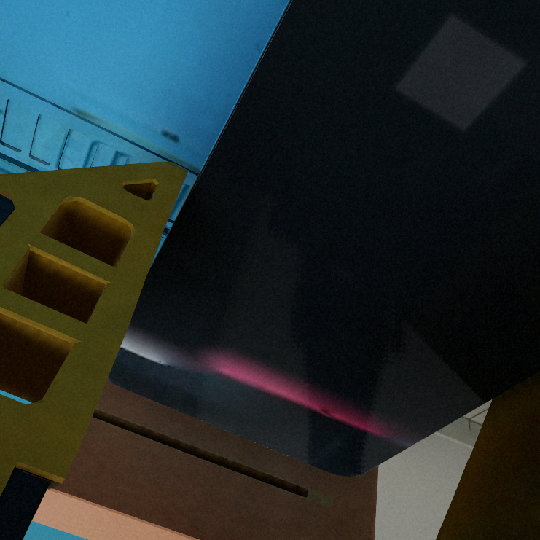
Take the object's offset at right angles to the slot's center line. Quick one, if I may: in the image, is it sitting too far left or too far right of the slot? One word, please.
left

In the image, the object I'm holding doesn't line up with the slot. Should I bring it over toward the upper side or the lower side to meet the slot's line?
upper

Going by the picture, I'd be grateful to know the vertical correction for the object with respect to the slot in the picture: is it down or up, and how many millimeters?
Up, 7.0 mm
